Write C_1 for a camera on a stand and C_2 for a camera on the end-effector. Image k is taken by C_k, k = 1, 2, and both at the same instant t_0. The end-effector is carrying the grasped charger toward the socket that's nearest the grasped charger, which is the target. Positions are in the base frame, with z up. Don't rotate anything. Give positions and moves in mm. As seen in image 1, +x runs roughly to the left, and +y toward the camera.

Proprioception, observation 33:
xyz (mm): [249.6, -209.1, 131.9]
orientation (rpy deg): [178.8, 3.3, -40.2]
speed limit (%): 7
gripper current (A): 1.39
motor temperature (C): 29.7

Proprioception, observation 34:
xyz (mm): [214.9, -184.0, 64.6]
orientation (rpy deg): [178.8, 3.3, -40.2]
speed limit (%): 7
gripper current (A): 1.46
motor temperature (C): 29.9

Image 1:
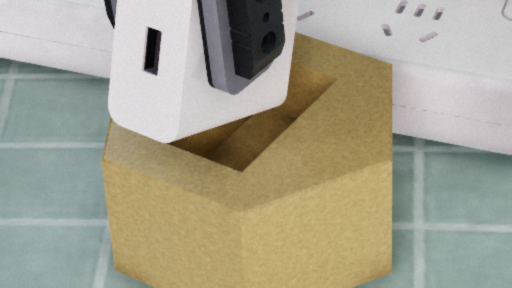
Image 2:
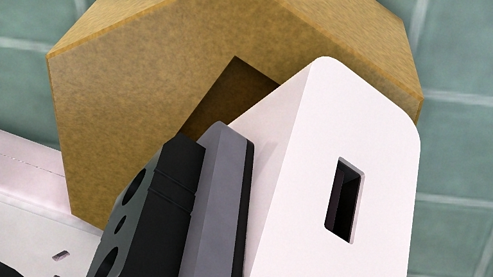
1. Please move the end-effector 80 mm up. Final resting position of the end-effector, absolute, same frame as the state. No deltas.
[214.9, -184.0, 144.6]

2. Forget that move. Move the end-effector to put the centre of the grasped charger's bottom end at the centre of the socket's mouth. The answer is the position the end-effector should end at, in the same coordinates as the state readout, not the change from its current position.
[199.5, -199.4, 54.2]

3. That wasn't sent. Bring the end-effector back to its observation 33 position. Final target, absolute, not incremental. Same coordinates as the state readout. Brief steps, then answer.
Now at [214.9, -184.0, 64.6]
Move by [34.7, -25.1, 67.3]
x: 214.9 + 34.7 = 249.6
y: -184.0 - 25.1 = -209.1
z: 64.6 + 67.3 = 131.9
Answer: [249.6, -209.1, 131.9]
